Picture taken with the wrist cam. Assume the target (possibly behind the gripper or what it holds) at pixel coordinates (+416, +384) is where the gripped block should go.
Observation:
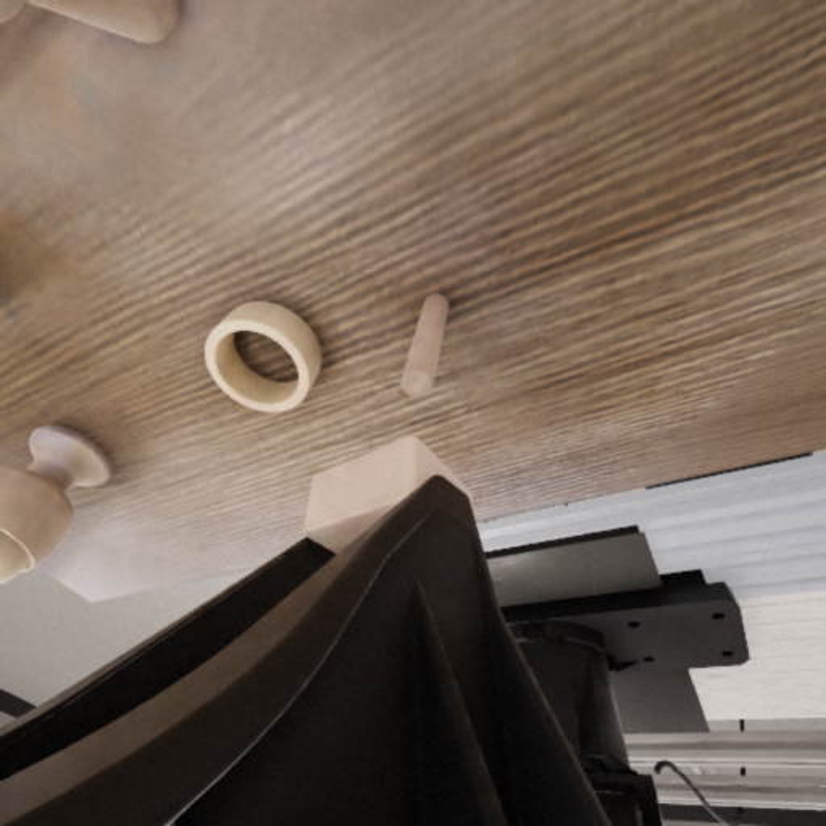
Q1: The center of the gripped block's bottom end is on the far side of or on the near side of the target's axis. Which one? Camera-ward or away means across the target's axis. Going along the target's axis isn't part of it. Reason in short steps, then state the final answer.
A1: Leading end at (394, 485), target at (416, 384)
Gap along the axis ≈ 22.6 mm
Pushed straight on, it lands at (408, 427)
Its miss has a component of 43.4 px to the far side
Scale that way ≈ 2.82 px/mm
Offset = 43.4 / 2.82 = 15.4 mm
=> far side
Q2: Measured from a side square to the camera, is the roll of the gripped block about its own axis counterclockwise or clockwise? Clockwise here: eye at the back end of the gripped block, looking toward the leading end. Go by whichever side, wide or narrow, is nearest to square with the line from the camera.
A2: counterclockwise
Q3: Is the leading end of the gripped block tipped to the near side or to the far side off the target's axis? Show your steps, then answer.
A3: If it were straight, the gripped block would be seen about 48° from end-on
It's seen about 57° from end-on
Its back end leans 57 - 48 = 9° to the far side, so its leading end points to the near side
=> near side
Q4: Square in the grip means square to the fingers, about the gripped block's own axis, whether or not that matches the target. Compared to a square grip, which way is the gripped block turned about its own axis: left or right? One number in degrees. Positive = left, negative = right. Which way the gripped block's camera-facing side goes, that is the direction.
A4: -6
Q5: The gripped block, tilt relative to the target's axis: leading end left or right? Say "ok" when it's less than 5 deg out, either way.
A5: left
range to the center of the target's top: 12.2 cm
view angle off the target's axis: 36 deg
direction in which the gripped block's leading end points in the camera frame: [0.01, -0.74, 0.67]
